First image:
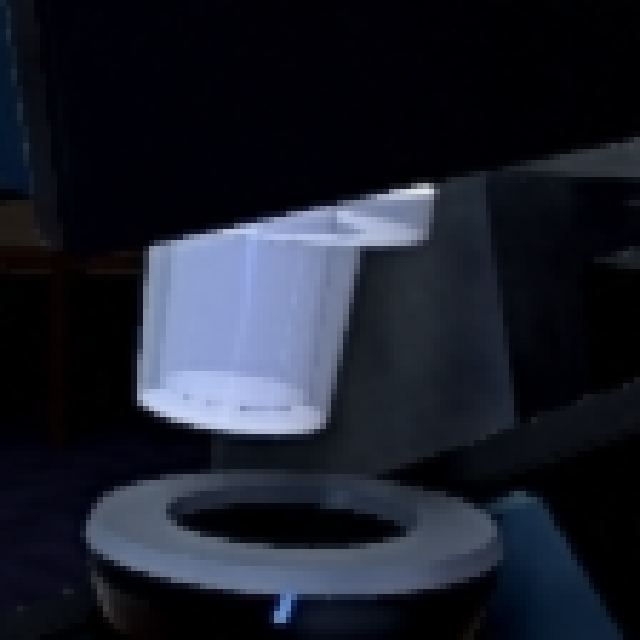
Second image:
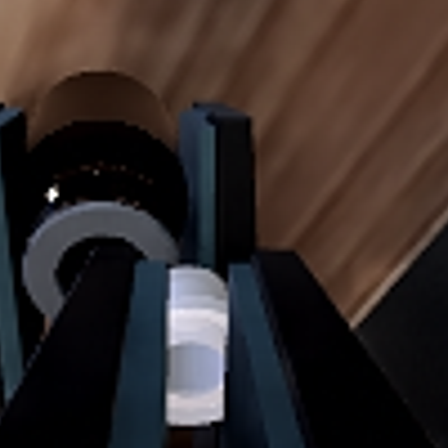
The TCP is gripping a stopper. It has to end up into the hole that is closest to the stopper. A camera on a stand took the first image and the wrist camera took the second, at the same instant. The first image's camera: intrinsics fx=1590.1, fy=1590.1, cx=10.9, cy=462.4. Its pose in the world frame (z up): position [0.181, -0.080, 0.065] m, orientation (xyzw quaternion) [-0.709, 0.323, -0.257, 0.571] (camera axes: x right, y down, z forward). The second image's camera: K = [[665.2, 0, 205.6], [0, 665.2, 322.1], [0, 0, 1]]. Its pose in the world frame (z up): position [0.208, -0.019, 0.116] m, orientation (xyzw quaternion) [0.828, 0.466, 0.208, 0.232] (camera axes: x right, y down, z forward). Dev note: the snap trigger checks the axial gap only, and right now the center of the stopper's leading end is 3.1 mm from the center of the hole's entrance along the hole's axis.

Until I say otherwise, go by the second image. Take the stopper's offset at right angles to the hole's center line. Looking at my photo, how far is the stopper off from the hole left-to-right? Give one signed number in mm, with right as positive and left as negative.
+9.8 mm
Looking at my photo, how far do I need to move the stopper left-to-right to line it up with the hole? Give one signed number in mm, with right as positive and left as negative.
-9.8 mm
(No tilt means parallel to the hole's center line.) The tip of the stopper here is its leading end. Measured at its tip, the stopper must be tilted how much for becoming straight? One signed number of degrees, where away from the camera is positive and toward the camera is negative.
+3.7°
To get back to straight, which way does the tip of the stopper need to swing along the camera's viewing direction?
Away from the camera
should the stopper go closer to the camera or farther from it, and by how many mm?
closer to the camera, 2.3 mm
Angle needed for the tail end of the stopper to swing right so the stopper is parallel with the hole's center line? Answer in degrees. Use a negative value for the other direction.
5.4
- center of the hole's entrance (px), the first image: (290, 515)
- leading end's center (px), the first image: (231, 409)
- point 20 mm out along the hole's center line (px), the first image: (306, 73)
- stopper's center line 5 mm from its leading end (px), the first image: (244, 315)
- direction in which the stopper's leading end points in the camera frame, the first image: [-0.09, 0.96, 0.28]
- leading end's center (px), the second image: (188, 300)
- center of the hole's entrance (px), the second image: (104, 277)
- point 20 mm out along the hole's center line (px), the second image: (105, 386)
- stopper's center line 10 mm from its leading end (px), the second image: (189, 356)
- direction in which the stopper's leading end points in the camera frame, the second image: [-0.04, -0.64, 0.77]
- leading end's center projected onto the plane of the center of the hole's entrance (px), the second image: (185, 286)
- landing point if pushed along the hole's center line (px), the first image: (230, 468)
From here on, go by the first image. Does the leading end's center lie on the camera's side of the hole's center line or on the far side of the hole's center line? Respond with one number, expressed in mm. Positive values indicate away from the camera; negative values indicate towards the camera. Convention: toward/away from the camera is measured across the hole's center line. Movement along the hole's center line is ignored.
9.6
